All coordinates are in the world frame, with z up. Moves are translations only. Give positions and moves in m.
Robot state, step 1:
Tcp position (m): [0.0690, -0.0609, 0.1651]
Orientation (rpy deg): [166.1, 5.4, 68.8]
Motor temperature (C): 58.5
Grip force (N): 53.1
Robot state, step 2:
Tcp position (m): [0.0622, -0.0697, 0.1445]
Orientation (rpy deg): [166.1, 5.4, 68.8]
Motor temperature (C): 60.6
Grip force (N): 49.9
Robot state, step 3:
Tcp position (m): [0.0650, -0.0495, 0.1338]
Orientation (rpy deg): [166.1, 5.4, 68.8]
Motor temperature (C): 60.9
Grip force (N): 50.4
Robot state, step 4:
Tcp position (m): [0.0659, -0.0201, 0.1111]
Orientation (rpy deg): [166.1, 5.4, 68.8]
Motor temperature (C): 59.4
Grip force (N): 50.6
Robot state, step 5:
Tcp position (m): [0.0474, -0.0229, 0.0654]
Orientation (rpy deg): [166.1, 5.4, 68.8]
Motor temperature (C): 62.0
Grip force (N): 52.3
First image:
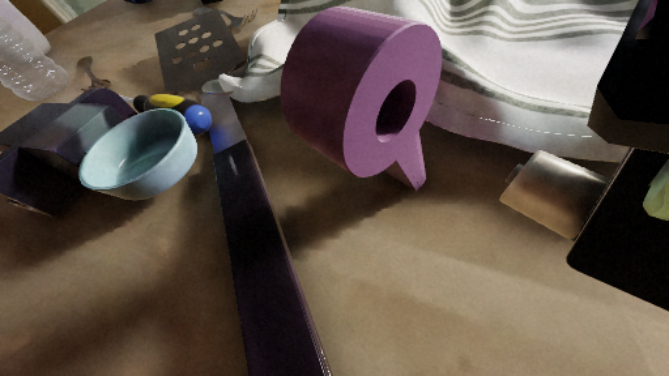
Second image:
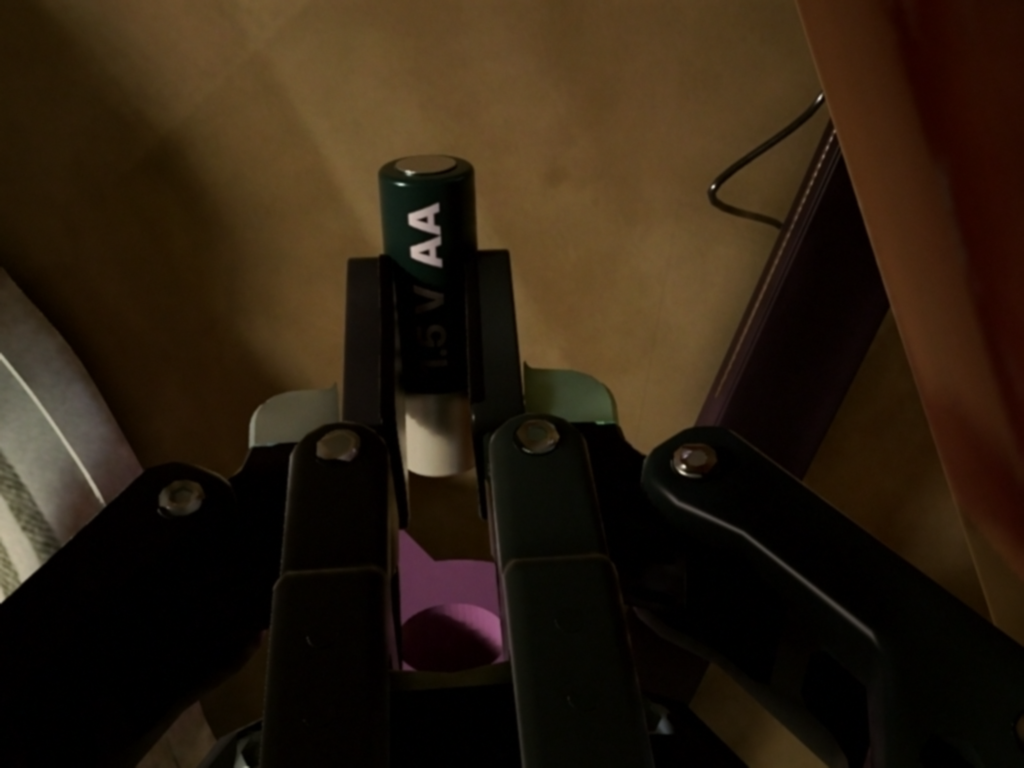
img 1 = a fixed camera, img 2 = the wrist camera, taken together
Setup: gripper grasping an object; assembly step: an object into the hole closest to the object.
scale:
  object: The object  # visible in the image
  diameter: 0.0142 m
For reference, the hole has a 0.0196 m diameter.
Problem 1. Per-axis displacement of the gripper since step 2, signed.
[-0.0148, 0.0468, -0.0791]
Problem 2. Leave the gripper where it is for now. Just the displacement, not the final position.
[0.0000, 0.0000, 0.0000]
